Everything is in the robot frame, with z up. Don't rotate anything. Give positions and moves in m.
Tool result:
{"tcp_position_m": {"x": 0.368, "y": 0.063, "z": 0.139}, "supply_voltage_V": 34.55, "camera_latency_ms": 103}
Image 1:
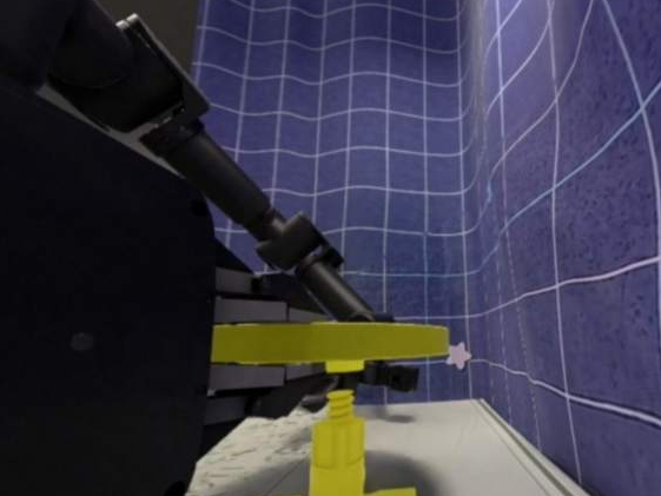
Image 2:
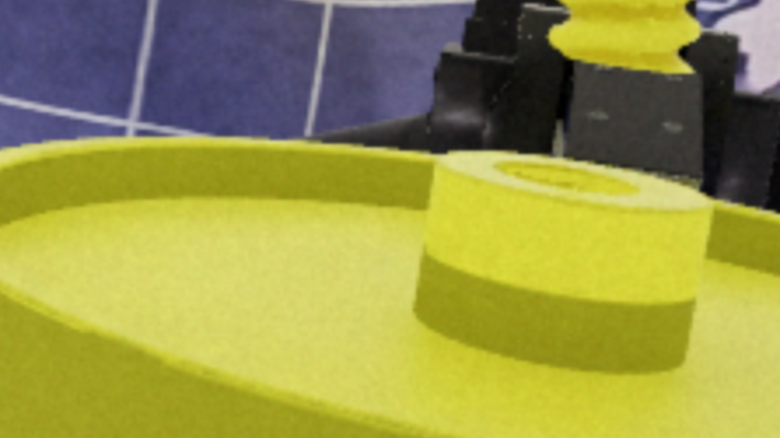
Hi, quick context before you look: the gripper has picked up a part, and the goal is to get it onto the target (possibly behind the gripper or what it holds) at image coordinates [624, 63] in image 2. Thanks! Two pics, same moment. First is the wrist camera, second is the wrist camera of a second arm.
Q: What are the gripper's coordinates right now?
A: {"x": 0.368, "y": 0.063, "z": 0.139}
